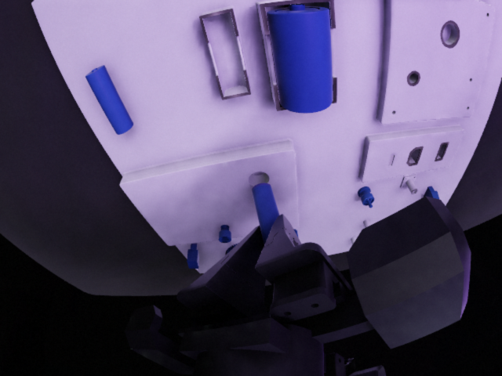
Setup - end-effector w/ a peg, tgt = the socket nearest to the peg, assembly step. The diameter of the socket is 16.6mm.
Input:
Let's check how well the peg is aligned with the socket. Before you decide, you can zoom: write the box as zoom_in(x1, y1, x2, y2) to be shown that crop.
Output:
zoom_in(200, 140, 300, 240)
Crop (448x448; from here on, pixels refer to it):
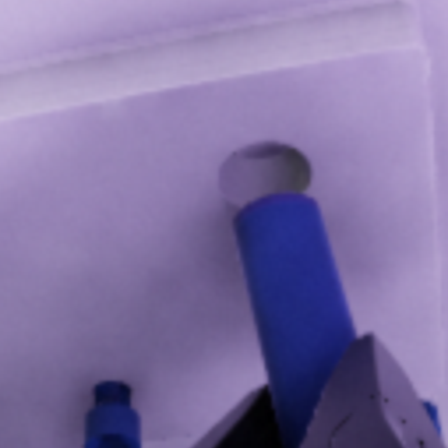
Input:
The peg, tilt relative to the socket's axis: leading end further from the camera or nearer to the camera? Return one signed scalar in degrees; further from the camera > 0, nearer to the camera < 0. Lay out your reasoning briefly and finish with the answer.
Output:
Leading end at [275, 217]
30 mm back along its center line: [315, 368]
If it were straight, that would be at [292, 355]
The difference has a component of 19.1 px further from the camera
At about 3.62 px/mm, that's 19.1 / 3.62 = 5.3 mm
Its rear end leans asin(5.3 / 30) = 10° that way, so its leading end points nearer to the camera
Final answer: -10
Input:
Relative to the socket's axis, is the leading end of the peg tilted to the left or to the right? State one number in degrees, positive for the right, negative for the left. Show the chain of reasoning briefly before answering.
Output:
Leading end at [275, 217]
30 mm back along its center line: [315, 368]
If it were straight, that would be at [292, 355]
The difference has a component of 20.8 px to the right
At about 6.27 px/mm, that's 20.8 / 6.27 = 3.3 mm
Its rear end leans asin(3.3 / 30) = 6° that way, so its leading end points to the left
Final answer: -6
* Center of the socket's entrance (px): [264, 177]
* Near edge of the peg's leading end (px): [273, 191]
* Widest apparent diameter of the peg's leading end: 91 px
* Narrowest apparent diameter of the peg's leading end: 49 px
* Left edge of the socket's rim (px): [218, 183]
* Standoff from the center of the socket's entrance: 7.8 mm
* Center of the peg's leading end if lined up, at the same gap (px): [268, 209]
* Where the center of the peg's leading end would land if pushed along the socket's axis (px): [271, 186]
